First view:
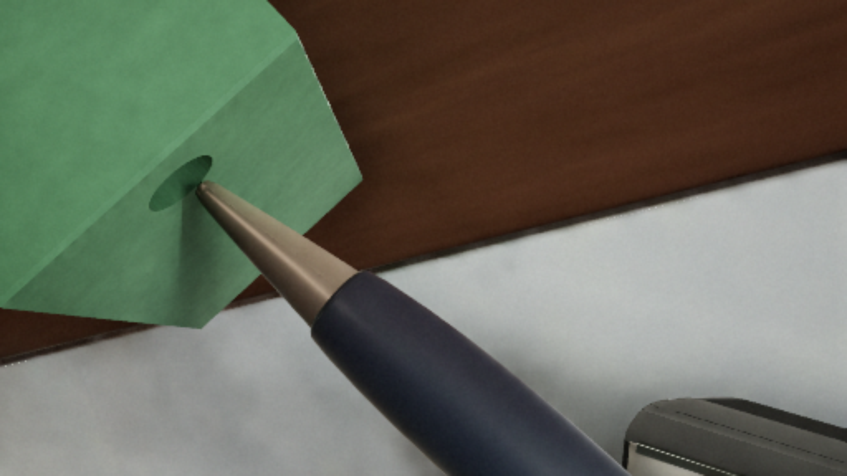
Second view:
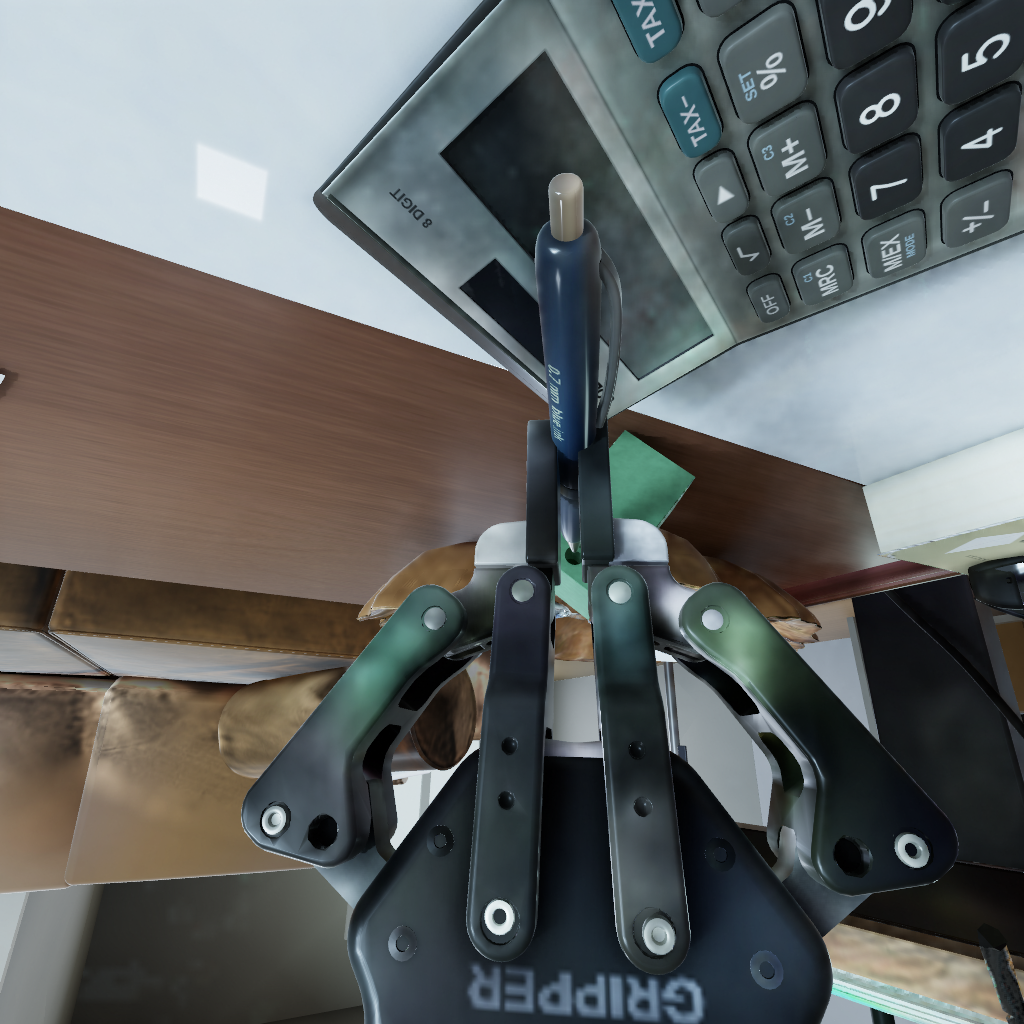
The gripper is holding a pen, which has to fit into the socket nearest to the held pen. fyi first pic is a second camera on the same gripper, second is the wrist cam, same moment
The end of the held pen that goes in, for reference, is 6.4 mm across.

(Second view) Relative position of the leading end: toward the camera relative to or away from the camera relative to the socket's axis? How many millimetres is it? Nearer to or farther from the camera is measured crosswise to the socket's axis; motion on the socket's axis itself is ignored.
1.5 mm away
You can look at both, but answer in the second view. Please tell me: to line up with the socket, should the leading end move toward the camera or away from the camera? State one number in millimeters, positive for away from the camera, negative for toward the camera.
-1.5
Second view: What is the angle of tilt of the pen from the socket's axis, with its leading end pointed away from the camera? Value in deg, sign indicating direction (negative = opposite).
-0.5
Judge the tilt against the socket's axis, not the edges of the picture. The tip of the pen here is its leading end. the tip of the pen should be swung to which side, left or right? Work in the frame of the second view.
left
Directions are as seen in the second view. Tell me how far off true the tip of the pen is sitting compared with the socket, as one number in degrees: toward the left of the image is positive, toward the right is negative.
-6.1°
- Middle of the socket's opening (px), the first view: (181, 183)
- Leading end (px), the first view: (199, 185)
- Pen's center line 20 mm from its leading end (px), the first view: (363, 328)
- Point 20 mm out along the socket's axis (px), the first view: (330, 345)
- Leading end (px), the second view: (574, 550)
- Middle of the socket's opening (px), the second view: (574, 555)
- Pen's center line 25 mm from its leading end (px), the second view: (574, 523)
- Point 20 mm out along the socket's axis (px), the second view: (580, 537)
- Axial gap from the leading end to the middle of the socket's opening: 0.9 mm
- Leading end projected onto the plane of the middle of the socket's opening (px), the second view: (574, 551)
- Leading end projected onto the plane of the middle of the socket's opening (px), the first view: (193, 178)
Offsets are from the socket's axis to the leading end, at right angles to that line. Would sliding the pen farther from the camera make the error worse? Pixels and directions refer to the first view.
Yes
